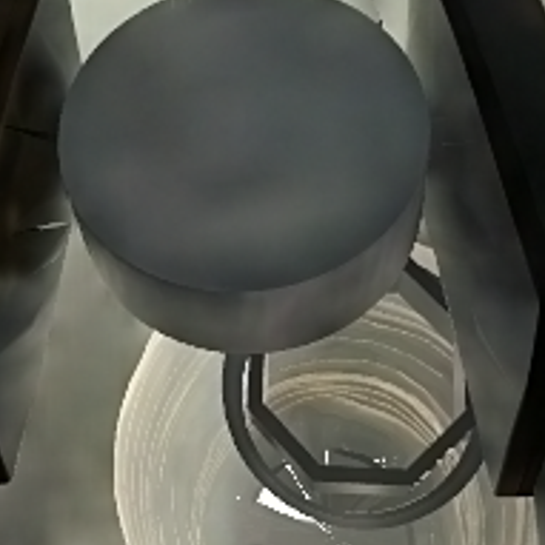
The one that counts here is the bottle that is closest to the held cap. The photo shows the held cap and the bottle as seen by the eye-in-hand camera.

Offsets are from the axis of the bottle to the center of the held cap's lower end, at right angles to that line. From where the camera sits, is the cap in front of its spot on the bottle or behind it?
behind

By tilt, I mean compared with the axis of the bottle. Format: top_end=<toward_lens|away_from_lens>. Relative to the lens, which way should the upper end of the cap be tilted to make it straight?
top_end=toward_lens

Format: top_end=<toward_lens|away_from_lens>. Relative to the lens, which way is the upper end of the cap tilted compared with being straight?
top_end=away_from_lens

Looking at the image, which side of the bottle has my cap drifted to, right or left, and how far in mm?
Left, 9.7 mm
